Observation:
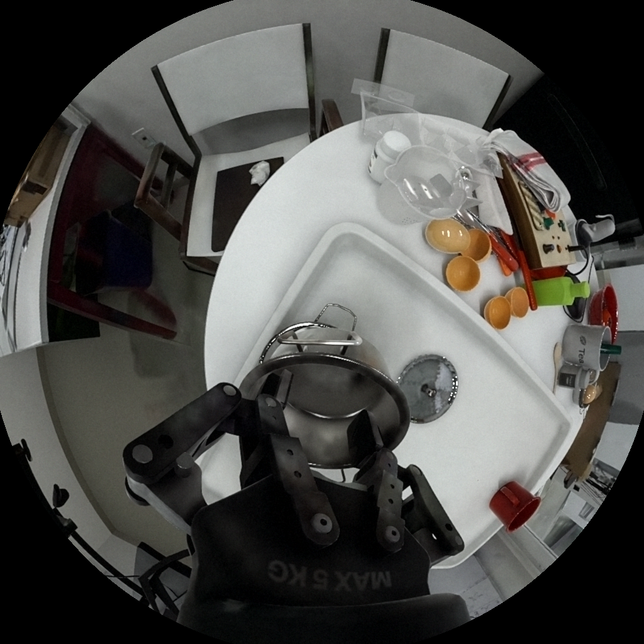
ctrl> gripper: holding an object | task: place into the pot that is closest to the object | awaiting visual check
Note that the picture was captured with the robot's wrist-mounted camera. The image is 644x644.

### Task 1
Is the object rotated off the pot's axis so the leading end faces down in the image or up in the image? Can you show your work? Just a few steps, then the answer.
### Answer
Leading end at x=328, y=378
50 mm back along its center line: x=319, y=434
If it were straight, that would be at x=332, y=405
The difference has a component of 33.2 px down in the image
At about 1.66 px/mm, that's 33.2 / 1.66 = 20.0 mm
Its tail end leans asin(20.0 / 50) = 24° that way, so its leading end points up in the image
Final answer: Up
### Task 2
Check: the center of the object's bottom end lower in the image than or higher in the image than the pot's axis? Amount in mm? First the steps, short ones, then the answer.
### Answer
Leading end at x=328, y=378, pot at x=311, y=377
Gap along the axis ≈ 33.8 mm
Pushed straight in, it lands at x=326, y=368
Its miss has a component of 9.2 px up in the image
Scale that way ≈ 1.12 px/mm
Offset = 9.2 / 1.12 = 8.2 mm
Final answer: Higher, 8.2 mm
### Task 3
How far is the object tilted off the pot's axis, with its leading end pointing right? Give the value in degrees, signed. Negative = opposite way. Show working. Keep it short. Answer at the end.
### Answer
Leading end at x=328, y=378
50 mm back along its center line: x=319, y=434
If it were straight, that would be at x=332, y=405
The difference has a component of 13.5 px left
At about 1.91 px/mm, that's 13.5 / 1.91 = 7.1 mm
Its tail end leans asin(7.1 / 50) = 8° that way, so its leading end points right
Final answer: 8
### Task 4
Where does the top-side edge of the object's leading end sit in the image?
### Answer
x=325, y=326
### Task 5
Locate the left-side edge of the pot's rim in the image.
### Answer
x=260, y=376
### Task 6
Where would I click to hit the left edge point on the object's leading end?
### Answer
x=273, y=373
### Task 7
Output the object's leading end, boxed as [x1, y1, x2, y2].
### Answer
[273, 327, 386, 417]
